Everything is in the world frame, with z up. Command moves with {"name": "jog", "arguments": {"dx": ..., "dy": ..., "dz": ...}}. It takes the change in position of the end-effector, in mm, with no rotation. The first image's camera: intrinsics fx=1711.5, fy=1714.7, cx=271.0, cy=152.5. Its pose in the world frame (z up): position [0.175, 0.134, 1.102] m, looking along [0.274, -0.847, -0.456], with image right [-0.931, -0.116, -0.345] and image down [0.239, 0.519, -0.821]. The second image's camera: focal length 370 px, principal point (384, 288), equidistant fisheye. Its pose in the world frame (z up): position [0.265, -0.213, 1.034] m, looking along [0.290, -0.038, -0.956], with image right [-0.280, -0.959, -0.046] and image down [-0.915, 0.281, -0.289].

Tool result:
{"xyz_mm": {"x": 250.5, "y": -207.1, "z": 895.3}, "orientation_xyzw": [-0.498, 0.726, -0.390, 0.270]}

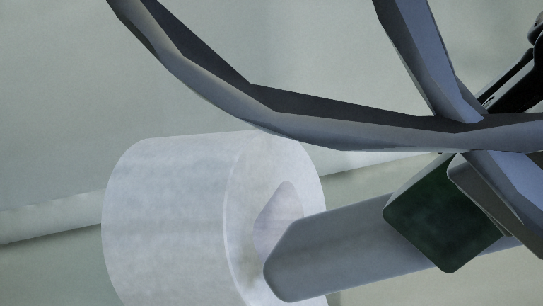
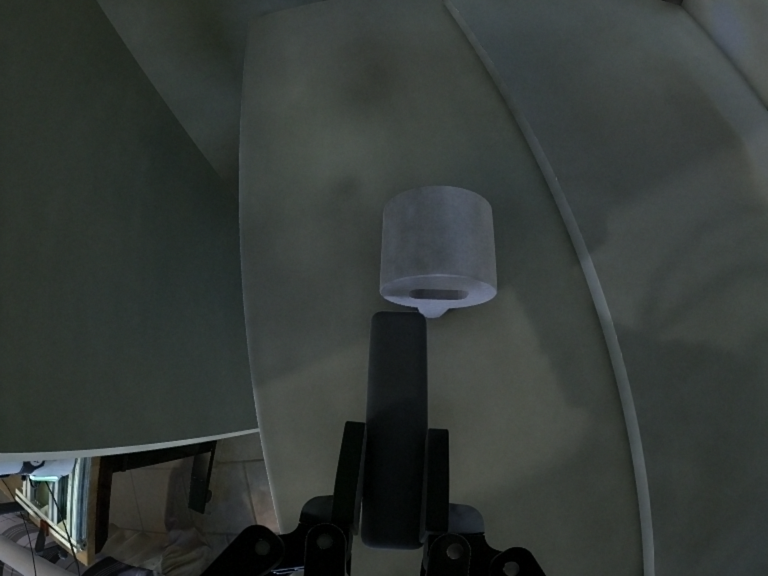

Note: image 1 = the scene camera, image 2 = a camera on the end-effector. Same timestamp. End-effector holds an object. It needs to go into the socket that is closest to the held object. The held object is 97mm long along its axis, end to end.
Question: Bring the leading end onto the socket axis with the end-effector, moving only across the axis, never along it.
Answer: {"name": "jog", "arguments": {"dx": -5.5, "dy": -16.2, "dz": -0.1}}

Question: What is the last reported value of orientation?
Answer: [-0.498, 0.726, -0.390, 0.270]
